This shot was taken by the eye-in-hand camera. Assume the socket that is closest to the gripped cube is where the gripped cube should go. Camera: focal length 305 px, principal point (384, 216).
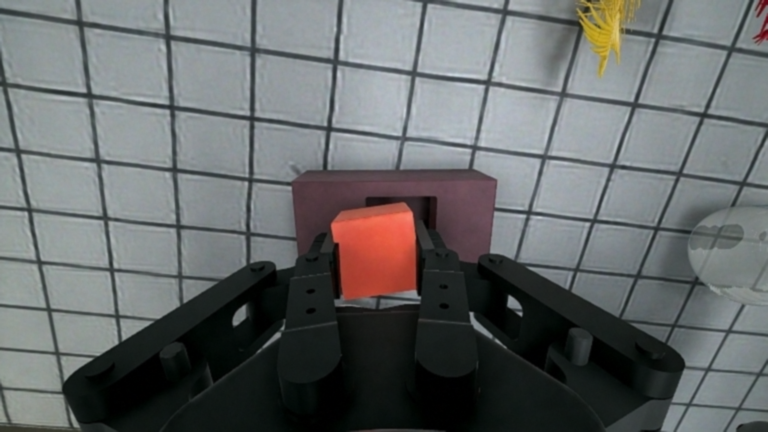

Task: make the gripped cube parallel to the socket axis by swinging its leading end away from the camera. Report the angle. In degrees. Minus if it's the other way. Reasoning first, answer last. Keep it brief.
Leading end at (377, 238)
30 mm back along its center line: (377, 253)
If it were straight, that would be at (378, 262)
The difference has a component of 8.7 px toward the camera
At about 2.05 px/mm, that's 8.7 / 2.05 = 4.2 mm
Its tail end leans asin(4.2 / 30) = 8° that way, so its leading end points away from the camera
So: -8

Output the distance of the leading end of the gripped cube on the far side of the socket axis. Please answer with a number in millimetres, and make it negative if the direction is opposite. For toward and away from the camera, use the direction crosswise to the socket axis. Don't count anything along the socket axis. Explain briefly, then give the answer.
Leading end at (377, 238), socket at (400, 231)
Gap along the axis ≈ 3.7 mm
Pushed straight in, it lands at (377, 236)
Its miss has a component of 1.9 px away from the camera
Scale that way ≈ 1.69 px/mm
Offset = 1.9 / 1.69 = 1.1 mm
So: 1.1

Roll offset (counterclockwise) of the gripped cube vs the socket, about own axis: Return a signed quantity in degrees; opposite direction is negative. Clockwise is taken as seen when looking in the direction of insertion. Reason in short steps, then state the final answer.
Across its leading end, its midline runs from (345, 243) to (409, 233)
Matched to the socket, that would run from (344, 238) to (409, 238)
So it's rolled about 8° counterclockwise
So: 8

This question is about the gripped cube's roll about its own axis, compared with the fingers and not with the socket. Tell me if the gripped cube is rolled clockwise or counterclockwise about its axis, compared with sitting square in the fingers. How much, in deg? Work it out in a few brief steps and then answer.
Across its leading end, its midline runs from (345, 243) to (409, 233)
Square in the fingers, that would run from (344, 239) to (409, 237)
So it's rolled about 7° counterclockwise
So: counterclockwise, 7°
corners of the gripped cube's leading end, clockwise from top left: (339, 211), (405, 201), (413, 264), (350, 274)
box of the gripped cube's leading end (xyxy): [339, 201, 413, 274]
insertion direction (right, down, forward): [-0.03, -0.29, 0.96]
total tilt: 8°
